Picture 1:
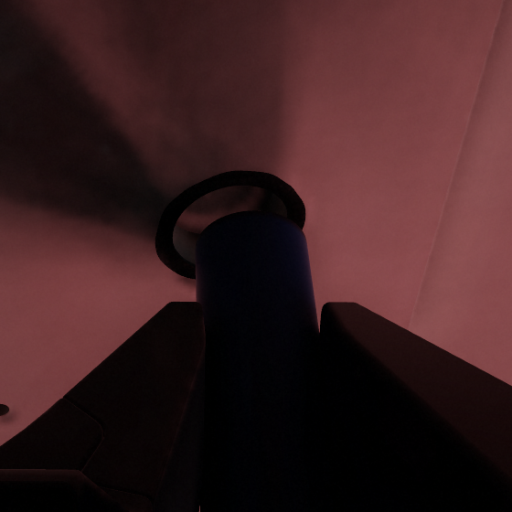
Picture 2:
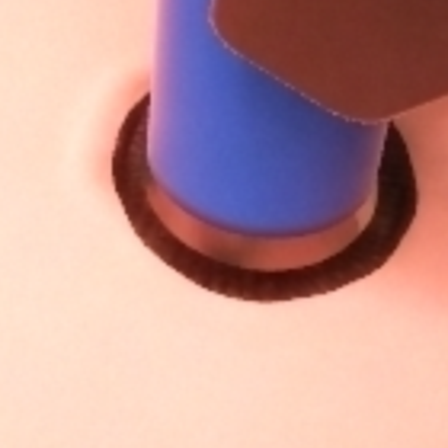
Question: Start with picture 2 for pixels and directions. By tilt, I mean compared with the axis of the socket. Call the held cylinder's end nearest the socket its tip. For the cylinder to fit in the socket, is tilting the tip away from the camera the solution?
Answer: Yes
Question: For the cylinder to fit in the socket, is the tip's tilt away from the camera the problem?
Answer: No
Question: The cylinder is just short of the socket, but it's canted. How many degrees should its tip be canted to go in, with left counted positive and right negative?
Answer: +1.9°
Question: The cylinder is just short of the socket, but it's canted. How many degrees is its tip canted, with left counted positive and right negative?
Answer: -1.9°
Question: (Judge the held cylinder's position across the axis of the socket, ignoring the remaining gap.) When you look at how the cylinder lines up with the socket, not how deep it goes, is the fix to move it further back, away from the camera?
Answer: Yes
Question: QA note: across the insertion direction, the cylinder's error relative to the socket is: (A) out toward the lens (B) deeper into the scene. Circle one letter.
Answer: A
